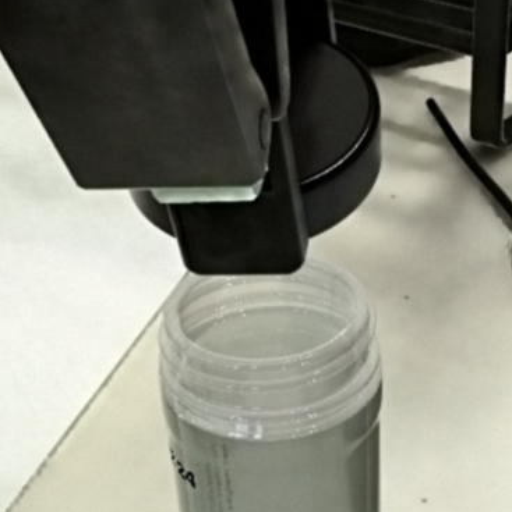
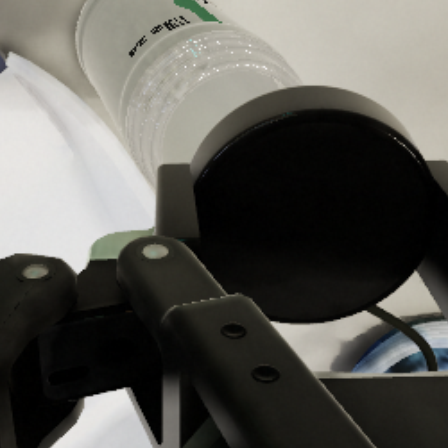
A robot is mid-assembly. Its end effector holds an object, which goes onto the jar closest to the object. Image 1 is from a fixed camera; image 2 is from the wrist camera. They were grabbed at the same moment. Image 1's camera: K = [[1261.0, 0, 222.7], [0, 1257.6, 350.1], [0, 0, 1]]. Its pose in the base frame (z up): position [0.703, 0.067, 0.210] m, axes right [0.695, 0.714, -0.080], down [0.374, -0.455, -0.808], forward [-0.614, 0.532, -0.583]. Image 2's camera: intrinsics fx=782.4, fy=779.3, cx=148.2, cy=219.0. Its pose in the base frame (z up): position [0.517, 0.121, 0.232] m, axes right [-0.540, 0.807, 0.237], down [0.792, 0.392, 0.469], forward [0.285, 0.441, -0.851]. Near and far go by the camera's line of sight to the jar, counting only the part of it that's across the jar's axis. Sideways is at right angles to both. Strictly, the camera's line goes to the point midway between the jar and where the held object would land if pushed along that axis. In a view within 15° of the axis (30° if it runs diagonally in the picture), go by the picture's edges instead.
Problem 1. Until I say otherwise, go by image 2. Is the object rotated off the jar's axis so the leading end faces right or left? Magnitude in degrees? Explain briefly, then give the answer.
Leading end at (301, 196)
10 mm back along its center line: (308, 220)
If it were straight, that would be at (321, 218)
The difference has a component of 11.2 px left
At about 5.04 px/mm, that's 11.2 / 5.04 = 2.2 mm
Its back end leans asin(2.2 / 10) = 13° that way, so its leading end points right
Final answer: right, 13 degrees
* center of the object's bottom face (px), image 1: (252, 158)
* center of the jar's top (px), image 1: (265, 304)
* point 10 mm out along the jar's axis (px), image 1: (262, 263)
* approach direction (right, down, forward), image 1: [0.08, 0.81, 0.58]
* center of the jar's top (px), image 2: (235, 144)
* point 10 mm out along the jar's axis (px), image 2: (249, 161)
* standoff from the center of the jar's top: 31.7 mm
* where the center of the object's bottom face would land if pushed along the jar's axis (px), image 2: (249, 139)
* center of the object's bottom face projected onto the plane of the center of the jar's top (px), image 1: (262, 294)

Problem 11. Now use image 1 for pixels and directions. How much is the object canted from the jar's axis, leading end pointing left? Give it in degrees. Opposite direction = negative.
-2

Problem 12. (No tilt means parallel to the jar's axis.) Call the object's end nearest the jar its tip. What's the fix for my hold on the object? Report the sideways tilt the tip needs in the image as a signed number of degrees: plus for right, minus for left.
-2°
